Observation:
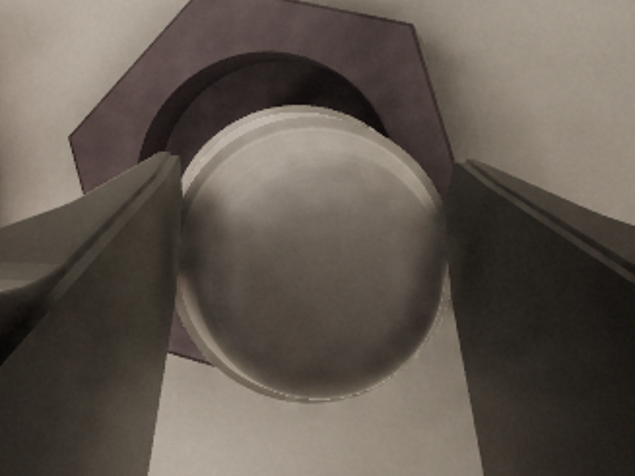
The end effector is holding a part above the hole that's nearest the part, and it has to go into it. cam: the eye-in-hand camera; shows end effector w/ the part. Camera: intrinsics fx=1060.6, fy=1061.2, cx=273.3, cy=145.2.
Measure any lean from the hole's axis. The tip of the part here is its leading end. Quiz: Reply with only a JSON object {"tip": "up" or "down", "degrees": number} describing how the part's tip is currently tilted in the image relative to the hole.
{"tip": "up", "degrees": 3}

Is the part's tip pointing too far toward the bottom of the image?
No

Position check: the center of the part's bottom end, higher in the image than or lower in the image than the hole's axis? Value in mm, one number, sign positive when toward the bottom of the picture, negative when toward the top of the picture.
9.0

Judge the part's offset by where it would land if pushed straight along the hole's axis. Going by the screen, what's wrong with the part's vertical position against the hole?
It's low

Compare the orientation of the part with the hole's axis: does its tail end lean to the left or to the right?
right

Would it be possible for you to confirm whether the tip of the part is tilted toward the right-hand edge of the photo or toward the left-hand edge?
It is tilted toward the left-hand edge.

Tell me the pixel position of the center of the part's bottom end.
(298, 234)

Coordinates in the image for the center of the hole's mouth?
(262, 185)

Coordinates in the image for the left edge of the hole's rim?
(135, 185)

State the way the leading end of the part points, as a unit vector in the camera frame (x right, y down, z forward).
[-0.01, 0.02, 1.00]

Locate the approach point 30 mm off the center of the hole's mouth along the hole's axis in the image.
(218, 180)

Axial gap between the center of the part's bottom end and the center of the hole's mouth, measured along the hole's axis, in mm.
Hard to tell from nearly end-on: probably 0 to 13 mm. A side view would settle it.

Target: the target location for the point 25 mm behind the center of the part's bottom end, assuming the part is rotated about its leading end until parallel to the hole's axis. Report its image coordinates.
(265, 238)

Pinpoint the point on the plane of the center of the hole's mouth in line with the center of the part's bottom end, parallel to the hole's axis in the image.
(308, 233)
